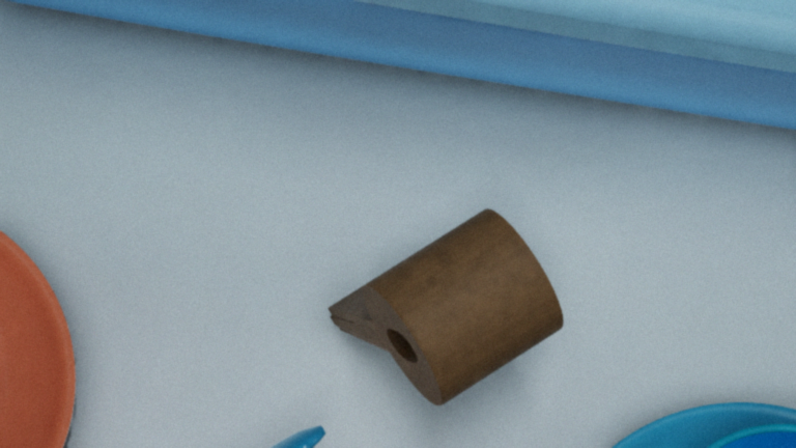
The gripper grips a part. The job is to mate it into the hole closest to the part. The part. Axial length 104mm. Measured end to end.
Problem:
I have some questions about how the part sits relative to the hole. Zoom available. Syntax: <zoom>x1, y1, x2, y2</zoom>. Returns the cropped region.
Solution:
<zoom>240, 238, 450, 448</zoom>
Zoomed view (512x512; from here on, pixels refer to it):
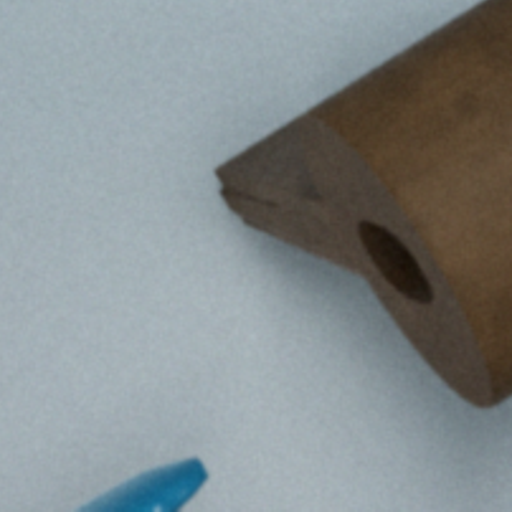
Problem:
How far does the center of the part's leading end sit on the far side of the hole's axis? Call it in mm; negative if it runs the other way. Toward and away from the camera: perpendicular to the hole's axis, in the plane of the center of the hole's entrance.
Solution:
-5
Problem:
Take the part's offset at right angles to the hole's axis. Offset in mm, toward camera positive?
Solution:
5 mm
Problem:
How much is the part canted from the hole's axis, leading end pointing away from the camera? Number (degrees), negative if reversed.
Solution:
-4
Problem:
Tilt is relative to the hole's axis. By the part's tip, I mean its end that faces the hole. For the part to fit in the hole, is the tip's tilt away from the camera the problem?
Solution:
No
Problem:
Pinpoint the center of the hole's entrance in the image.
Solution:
[394, 262]
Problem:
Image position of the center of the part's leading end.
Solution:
[202, 467]
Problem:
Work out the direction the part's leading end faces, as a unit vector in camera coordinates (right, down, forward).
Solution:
[0.86, -0.48, 0.16]
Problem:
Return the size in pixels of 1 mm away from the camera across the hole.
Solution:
2.2
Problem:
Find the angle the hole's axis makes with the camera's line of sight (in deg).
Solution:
78°
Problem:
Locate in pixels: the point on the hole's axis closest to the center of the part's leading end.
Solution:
[156, 413]
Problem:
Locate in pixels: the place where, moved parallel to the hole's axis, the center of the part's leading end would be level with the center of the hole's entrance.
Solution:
[442, 314]
